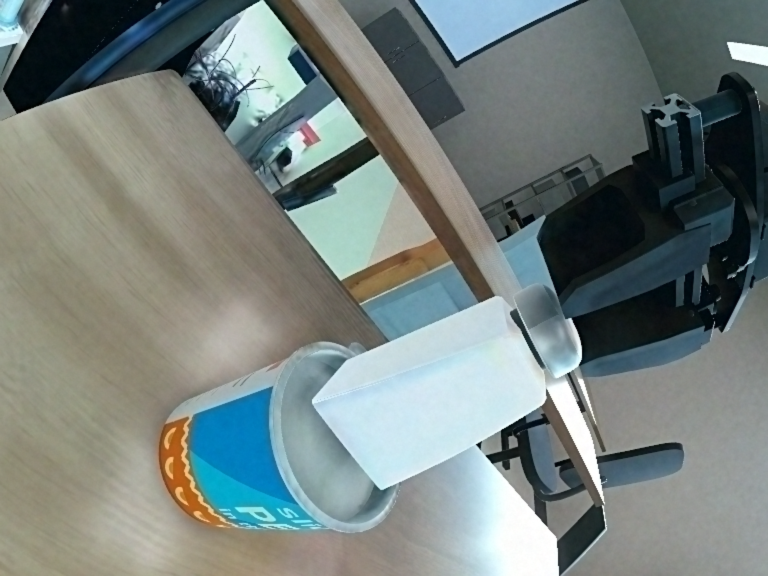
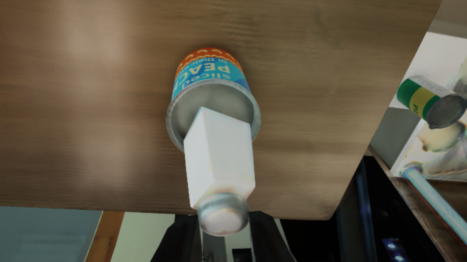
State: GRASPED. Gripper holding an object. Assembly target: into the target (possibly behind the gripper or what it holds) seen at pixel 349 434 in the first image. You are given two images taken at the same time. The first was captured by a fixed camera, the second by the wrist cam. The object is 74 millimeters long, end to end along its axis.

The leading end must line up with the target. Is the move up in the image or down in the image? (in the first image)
down
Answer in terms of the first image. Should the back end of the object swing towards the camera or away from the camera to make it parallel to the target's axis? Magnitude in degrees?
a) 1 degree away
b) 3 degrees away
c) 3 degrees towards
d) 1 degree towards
c
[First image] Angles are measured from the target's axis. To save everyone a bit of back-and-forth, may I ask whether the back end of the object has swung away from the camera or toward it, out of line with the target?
Away
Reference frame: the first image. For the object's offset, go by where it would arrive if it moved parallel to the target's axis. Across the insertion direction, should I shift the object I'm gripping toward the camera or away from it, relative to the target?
I should shift it toward the camera.
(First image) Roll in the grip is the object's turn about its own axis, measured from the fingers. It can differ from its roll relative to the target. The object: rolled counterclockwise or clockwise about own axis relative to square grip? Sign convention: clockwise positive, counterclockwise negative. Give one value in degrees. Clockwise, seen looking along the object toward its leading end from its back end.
33
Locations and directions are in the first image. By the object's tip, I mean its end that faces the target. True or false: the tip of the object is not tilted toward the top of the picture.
True
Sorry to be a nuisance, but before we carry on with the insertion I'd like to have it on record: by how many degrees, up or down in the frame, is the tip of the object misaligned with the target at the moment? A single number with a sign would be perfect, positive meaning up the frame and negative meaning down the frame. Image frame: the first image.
-6°
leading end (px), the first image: [361, 420]
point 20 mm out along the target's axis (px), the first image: [398, 421]
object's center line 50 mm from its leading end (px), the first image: [497, 357]
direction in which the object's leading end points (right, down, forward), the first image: [-0.80, 0.48, 0.34]
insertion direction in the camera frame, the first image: [-0.81, 0.39, 0.43]
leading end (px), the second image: [215, 132]
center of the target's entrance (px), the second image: [214, 123]
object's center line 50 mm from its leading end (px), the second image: [222, 188]
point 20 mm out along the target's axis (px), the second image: [215, 139]
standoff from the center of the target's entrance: 5.3 mm
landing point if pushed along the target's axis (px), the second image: [215, 128]
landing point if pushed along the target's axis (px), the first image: [349, 424]
